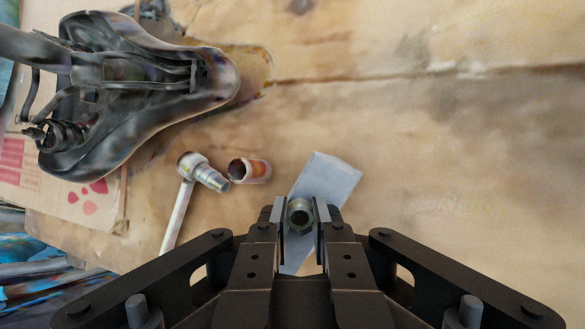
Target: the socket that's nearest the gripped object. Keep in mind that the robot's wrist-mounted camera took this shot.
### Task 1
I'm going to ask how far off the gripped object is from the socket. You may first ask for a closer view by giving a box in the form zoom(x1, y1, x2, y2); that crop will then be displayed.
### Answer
zoom(250, 150, 360, 260)
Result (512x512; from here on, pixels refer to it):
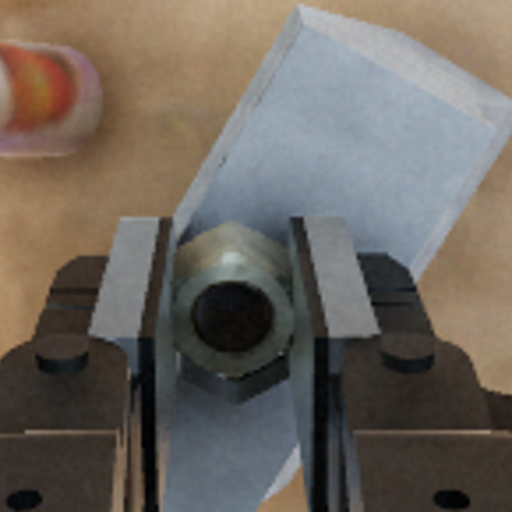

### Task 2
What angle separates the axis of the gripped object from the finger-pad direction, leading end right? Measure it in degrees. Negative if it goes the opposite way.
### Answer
0

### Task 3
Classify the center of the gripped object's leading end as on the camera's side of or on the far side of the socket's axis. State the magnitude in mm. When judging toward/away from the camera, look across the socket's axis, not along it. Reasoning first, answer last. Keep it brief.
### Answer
Leading end at [231, 278], socket at [235, 343]
Gap along the axis ≈ 3.9 mm
Pushed straight in, it lands at [231, 267]
Its miss has a component of 76.7 px towards the camera
Scale that way ≈ 7.11 px/mm
Offset = 76.7 / 7.11 = 10.8 mm
=> 10.8 mm to the camera's side

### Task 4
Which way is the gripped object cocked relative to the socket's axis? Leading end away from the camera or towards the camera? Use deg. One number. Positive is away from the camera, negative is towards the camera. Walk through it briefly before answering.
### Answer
If it were straight, the gripped object would be seen about 22° from end-on
It's seen about 26° from end-on
Its rear end leans 26 - 22 = 4° away from the camera, so its leading end points towards the camera
=> -4
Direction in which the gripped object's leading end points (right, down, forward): [0.02, -0.28, 0.96]
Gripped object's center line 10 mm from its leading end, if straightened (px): [232, 310]
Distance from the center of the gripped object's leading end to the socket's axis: 10.8 mm
